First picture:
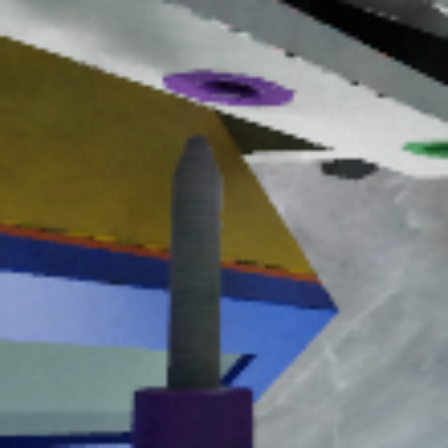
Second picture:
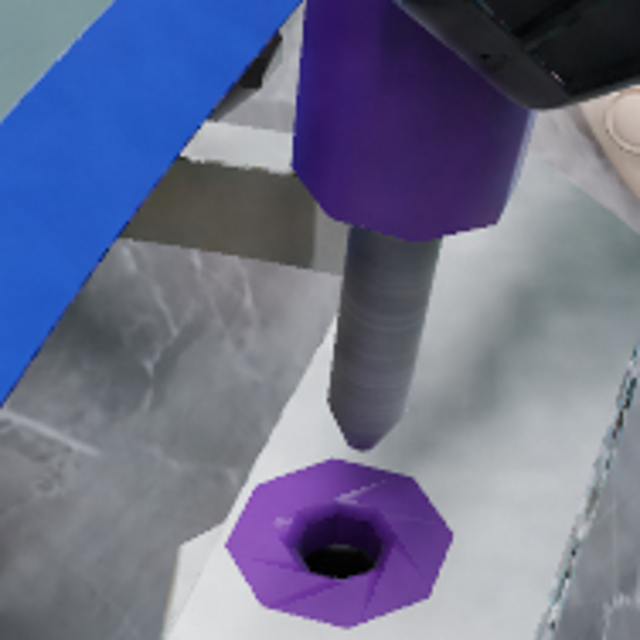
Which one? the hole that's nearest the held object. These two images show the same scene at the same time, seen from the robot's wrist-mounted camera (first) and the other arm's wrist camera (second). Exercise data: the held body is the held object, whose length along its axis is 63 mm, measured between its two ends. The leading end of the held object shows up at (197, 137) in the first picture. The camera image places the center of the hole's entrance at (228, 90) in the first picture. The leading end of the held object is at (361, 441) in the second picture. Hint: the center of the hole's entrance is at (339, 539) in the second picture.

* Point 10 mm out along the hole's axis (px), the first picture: (219, 167)
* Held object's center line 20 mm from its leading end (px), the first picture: (195, 309)
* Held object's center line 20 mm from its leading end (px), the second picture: (390, 262)
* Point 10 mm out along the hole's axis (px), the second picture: (340, 455)
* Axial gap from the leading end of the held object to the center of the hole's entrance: 0.72 cm
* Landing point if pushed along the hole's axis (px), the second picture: (359, 500)
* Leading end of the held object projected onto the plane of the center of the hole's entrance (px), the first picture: (204, 81)
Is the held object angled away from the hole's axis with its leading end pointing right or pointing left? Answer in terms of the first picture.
Left
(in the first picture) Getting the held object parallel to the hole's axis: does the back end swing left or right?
Left
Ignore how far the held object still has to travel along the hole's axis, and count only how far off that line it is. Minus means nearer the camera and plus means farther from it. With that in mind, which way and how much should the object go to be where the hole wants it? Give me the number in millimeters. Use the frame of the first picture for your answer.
+3.2 mm
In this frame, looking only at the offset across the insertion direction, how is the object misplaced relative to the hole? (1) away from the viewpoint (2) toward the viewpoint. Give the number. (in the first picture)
2
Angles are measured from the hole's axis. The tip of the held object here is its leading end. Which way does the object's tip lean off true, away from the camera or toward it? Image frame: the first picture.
Away
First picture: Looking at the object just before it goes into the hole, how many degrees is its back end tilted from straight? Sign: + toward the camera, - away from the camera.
+2°
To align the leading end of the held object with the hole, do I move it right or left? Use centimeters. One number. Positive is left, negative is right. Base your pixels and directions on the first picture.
-0.32
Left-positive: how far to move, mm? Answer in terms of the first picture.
-3.2 mm
